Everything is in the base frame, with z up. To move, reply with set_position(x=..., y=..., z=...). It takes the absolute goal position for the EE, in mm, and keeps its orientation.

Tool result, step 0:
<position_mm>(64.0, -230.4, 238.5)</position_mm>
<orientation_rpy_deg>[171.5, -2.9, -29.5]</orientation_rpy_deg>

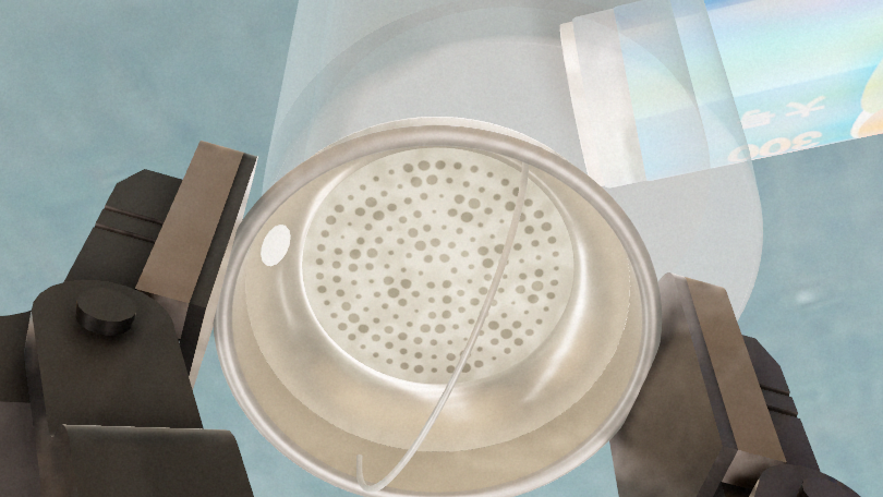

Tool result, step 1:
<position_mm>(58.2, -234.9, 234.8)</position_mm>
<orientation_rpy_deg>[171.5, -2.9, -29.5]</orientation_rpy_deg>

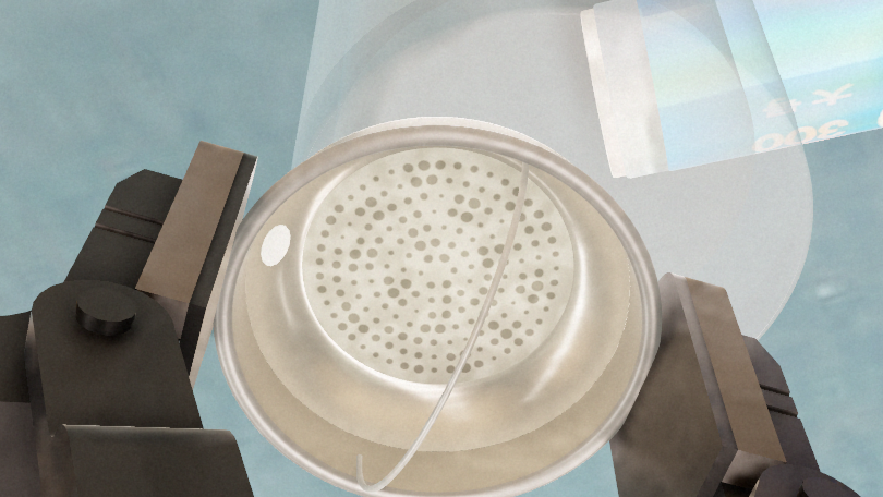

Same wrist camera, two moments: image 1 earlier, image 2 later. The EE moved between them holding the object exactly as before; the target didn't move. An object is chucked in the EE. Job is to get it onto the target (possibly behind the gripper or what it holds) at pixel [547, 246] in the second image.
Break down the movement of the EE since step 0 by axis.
(-5.8, -4.5, -3.7)

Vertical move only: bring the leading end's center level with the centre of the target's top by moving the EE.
set_position(x=58.2, y=-234.9, z=230.1)

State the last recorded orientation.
[171.5, -2.9, -29.5]
